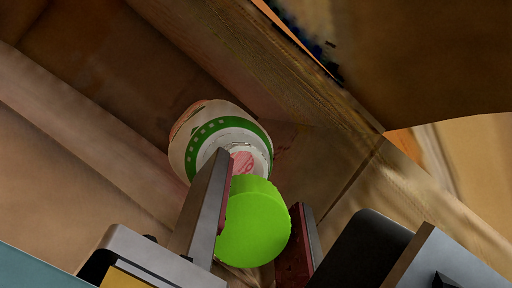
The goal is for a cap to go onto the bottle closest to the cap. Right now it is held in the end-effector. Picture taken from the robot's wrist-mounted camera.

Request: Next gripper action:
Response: Tilt the cap's tail end 5° right and 8° up in the image, pivoting on its leading end. Move the cap 4 mm right and 10 mm up in the image. Then push it straight on.
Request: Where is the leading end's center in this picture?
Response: (244, 211)
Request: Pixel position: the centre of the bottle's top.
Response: (242, 172)
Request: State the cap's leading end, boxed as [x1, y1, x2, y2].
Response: [203, 173, 283, 246]
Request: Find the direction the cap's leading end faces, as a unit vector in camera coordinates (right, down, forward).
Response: [-0.15, -0.25, 0.96]
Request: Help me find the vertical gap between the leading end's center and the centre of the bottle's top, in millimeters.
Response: 23 mm
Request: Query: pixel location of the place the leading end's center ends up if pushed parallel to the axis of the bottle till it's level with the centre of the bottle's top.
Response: (234, 195)
